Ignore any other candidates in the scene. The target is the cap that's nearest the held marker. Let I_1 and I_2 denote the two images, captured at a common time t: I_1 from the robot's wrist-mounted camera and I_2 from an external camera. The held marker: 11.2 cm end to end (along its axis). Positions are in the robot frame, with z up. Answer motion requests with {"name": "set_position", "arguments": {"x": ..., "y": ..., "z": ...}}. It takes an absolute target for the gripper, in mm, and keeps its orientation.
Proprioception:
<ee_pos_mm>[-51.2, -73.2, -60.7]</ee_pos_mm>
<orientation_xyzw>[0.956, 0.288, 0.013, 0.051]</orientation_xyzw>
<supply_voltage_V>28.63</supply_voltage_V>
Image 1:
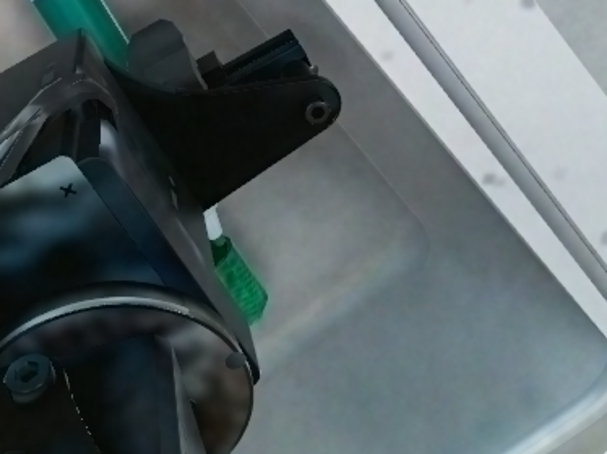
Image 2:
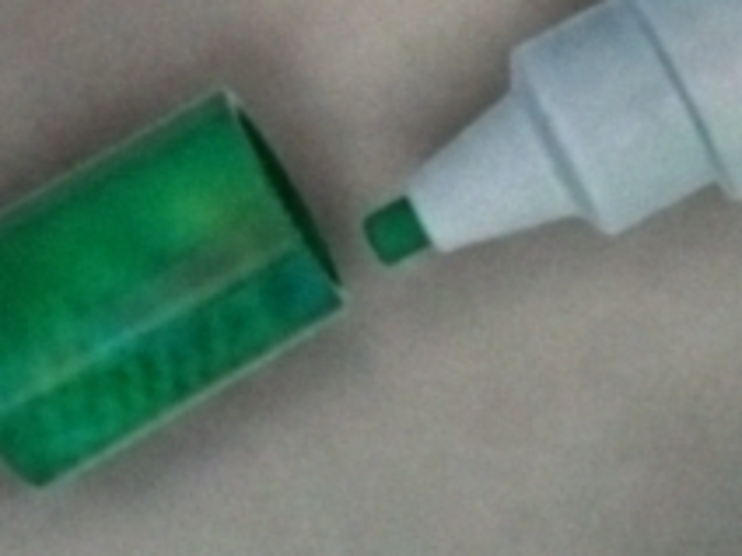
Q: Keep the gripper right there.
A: {"name": "set_position", "arguments": {"x": -51.2, "y": -73.2, "z": -60.7}}
